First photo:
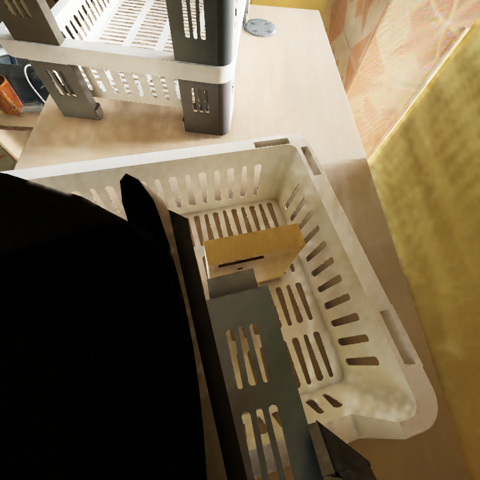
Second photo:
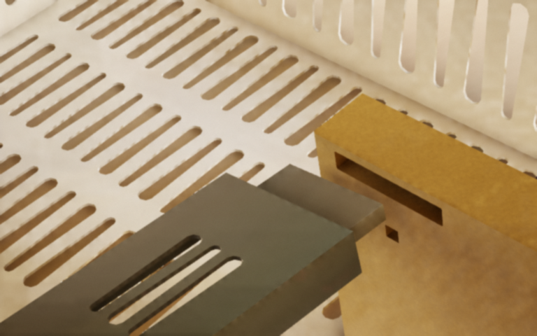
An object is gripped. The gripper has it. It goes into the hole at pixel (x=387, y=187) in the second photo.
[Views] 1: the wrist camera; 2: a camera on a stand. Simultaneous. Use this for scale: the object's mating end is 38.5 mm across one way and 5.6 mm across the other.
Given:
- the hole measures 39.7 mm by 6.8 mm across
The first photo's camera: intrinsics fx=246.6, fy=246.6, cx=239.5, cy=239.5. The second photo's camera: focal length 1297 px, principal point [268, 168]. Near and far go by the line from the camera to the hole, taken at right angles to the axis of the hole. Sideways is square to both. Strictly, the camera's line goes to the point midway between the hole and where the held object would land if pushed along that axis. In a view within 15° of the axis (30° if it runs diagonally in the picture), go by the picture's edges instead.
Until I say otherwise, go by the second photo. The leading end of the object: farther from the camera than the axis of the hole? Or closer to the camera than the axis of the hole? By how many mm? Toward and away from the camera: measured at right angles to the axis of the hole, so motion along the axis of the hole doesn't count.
8.5 mm farther
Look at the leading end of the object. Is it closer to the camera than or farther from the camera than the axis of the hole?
Farther
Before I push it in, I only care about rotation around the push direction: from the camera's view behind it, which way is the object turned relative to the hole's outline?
Counterclockwise
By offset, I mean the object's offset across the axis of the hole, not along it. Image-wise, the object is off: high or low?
High
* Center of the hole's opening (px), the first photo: [242, 261]
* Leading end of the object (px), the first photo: [230, 274]
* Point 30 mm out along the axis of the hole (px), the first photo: [251, 296]
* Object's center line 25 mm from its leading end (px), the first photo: [236, 305]
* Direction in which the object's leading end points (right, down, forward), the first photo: [-0.22, -0.86, 0.45]
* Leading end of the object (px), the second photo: [336, 191]
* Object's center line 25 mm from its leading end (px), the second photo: [271, 236]
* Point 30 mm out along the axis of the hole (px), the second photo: [313, 249]
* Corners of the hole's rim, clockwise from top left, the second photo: [334, 151], [441, 208], [442, 226], [336, 168]
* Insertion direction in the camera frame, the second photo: [0.70, -0.54, 0.46]
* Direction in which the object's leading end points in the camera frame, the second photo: [0.73, -0.49, 0.48]
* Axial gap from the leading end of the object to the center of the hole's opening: 8.5 mm
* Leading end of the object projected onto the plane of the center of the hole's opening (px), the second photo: [356, 174]
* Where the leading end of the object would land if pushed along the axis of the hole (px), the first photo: [227, 265]
